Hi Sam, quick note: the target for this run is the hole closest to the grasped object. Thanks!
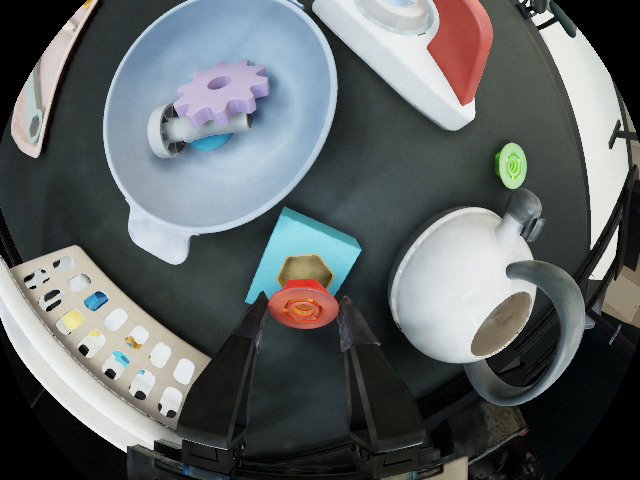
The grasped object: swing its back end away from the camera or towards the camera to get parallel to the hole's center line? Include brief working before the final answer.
Leading end at (304, 293)
10 mm back along its center line: (303, 308)
If it were straight, that would be at (303, 304)
The difference has a component of 4.5 px away from the camera
At about 1.53 px/mm, that's 4.5 / 1.53 = 2.9 mm
Its back end leans asin(2.9 / 10) = 17° that way, so its leading end points towards the camera
So: towards
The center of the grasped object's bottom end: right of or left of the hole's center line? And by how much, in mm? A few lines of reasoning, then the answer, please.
Leading end at (304, 293), hole at (305, 278)
Gap along the axis ≈ 17.4 mm
Pushed straight in, it lands at (304, 278)
Its miss has a component of 0.5 px left
Scale that way ≈ 1.62 px/mm
Offset = 0.5 / 1.62 = 0.3 mm
So: 0.3 mm left
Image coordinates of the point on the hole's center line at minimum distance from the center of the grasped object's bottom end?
(304, 293)
